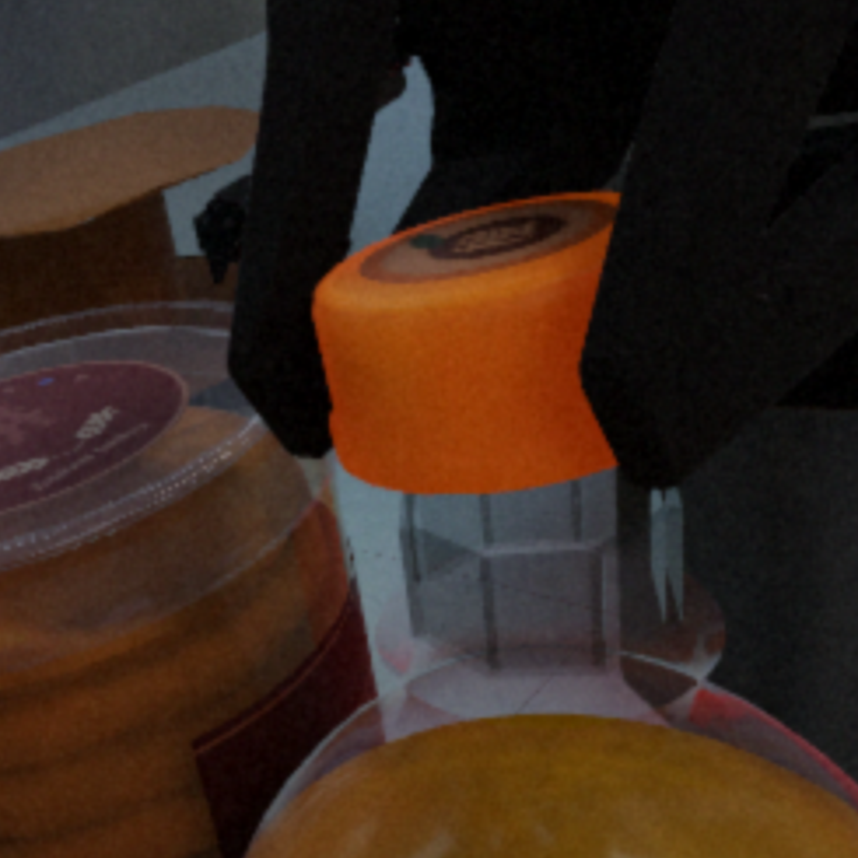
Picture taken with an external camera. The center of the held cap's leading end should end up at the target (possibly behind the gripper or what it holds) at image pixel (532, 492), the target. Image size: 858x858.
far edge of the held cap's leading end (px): (508, 357)
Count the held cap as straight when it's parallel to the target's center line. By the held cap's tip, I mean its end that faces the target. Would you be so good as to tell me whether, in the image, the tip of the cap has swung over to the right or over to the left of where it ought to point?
It has swung 4° over to the right.
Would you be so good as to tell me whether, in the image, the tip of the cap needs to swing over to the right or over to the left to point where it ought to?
It needs to swing 4° over to the left.
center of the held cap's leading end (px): (510, 416)
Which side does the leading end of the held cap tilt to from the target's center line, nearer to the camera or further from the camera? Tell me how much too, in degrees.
nearer, 3°
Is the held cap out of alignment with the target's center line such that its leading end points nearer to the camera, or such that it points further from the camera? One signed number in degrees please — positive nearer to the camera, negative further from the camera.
3
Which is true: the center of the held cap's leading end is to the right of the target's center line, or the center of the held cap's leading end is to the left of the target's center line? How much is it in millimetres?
left, 1.4 mm
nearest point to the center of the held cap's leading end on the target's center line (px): (526, 404)
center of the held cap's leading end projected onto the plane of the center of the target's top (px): (516, 504)
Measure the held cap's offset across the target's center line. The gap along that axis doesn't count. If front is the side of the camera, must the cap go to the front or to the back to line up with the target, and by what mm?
To the back, 2.1 mm.
